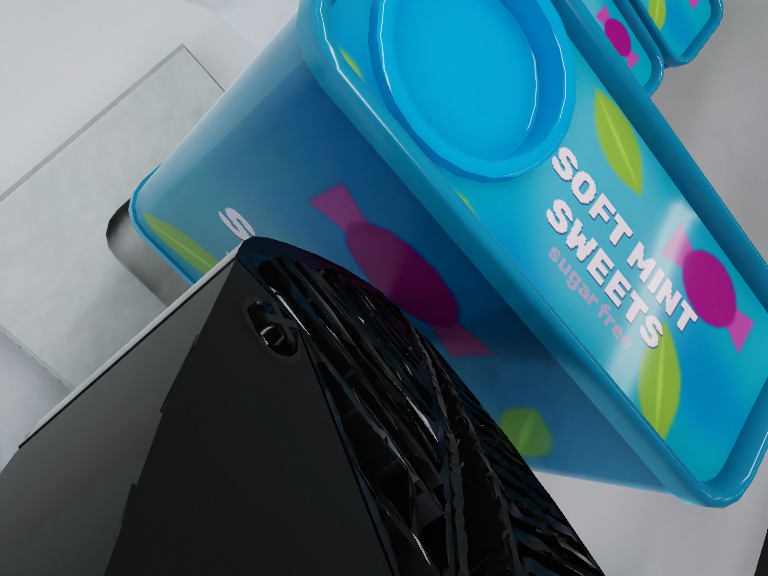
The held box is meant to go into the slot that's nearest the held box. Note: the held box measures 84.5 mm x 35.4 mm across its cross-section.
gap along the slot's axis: 44.9 mm
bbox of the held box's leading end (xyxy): [111, 110, 447, 460]
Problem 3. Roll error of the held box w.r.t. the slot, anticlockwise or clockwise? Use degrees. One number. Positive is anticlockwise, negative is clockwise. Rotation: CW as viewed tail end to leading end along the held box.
-0.7
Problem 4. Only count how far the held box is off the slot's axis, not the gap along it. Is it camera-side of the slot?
Yes.
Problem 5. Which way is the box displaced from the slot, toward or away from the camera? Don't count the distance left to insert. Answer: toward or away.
toward
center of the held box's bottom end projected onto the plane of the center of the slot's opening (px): (238, 294)
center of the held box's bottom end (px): (297, 289)
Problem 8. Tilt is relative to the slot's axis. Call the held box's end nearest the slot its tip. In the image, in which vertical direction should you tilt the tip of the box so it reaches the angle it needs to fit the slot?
Up
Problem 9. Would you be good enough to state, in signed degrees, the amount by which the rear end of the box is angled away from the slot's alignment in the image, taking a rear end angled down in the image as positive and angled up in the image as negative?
-4.1°
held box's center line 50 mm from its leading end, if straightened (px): (403, 280)
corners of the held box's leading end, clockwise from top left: (111, 208), (222, 110), (447, 355), (368, 460)
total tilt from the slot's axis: 4.1°
